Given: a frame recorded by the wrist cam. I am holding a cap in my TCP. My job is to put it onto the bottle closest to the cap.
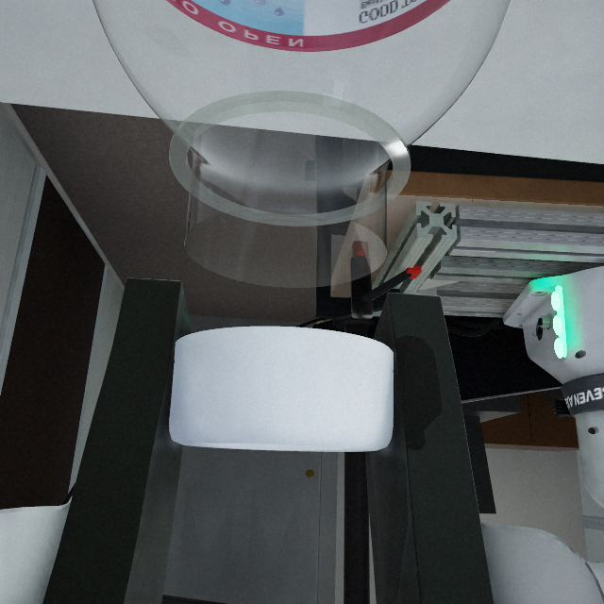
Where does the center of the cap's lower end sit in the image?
(283, 353)
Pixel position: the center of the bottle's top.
(285, 254)
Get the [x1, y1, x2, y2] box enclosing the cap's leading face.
[170, 324, 395, 371]
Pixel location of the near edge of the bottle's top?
(287, 207)
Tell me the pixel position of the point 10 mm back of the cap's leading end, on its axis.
(280, 432)
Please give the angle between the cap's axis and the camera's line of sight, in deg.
78
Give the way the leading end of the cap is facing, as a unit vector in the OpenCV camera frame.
[0.03, -0.96, 0.29]
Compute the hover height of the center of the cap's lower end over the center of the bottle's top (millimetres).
8.5
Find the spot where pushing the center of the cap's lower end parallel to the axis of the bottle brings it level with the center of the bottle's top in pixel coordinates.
(286, 290)
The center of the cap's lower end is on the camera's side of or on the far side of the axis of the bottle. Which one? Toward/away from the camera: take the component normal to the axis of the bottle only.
Far side
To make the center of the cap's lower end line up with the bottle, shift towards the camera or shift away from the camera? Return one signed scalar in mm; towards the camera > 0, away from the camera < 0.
12.3
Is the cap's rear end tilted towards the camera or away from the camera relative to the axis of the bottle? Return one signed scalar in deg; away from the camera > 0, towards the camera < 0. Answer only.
1
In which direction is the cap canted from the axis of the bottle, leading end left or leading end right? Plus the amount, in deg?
1° left
